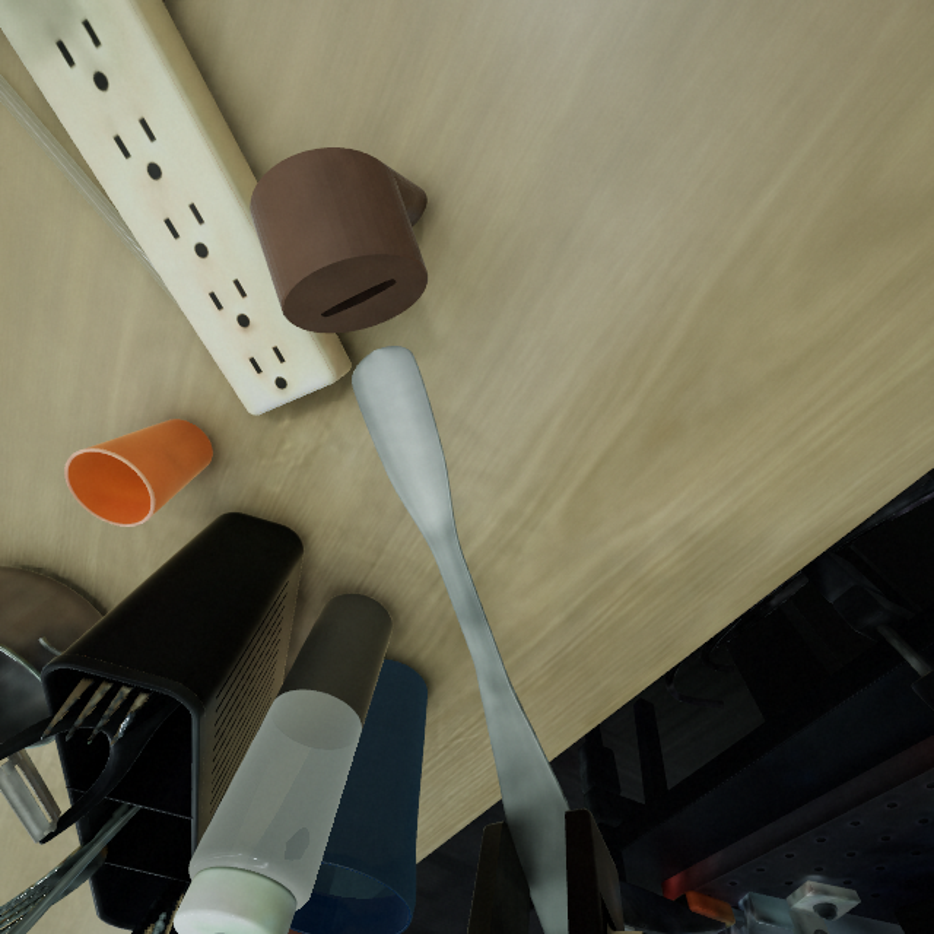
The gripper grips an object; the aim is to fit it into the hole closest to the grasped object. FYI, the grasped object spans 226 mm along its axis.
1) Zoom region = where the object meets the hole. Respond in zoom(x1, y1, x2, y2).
zoom(140, 150, 570, 580)
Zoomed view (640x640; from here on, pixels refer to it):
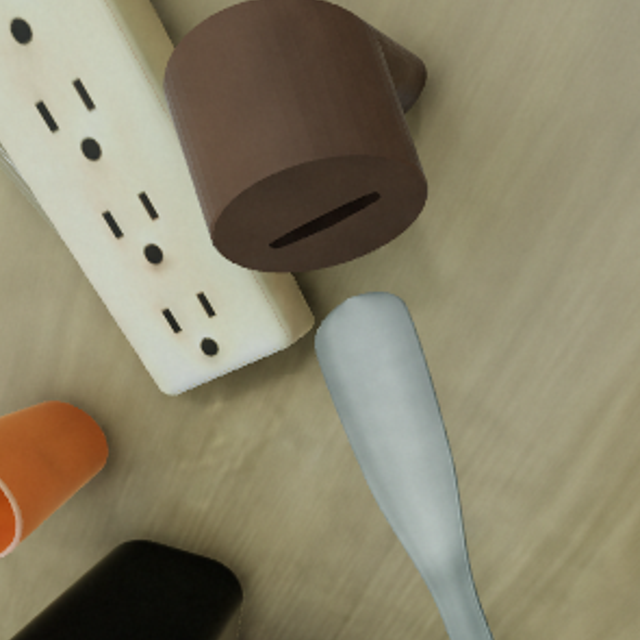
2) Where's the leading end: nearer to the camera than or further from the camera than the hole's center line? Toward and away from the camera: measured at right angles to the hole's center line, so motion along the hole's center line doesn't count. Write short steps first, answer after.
Leading end at (350, 298), hole at (324, 221)
Gap along the axis ≈ 15.4 mm
Pushed straight in, it lands at (328, 230)
Its miss has a component of 9.5 px further from the camera
Scale that way ≈ 2.31 px/mm
Offset = 9.5 / 2.31 = 4.1 mm
Answer: Further
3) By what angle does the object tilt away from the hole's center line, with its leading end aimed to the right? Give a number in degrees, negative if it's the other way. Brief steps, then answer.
Leading end at (350, 298)
50 mm back along its center line: (430, 524)
If it were straight, that would be at (426, 526)
The difference has a component of 3.8 px to the right
At about 4.92 px/mm, that's 3.8 / 4.92 = 0.8 mm
Its back end leans asin(0.8 / 50) = 1° that way, so its leading end points to the left
Answer: -1
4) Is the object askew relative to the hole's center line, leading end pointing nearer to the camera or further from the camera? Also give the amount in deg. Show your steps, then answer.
If it were straight, the object would be seen about 70° from end-on
It's seen about 68° from end-on
Its back end leans 70 - 68 = 2° nearer to the camera, so its leading end points further from the camera
Answer: Further, 2 degrees
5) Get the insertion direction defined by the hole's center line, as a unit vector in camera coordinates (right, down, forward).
[-0.32, -0.95, 0.05]
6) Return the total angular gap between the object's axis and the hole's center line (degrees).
2 degrees
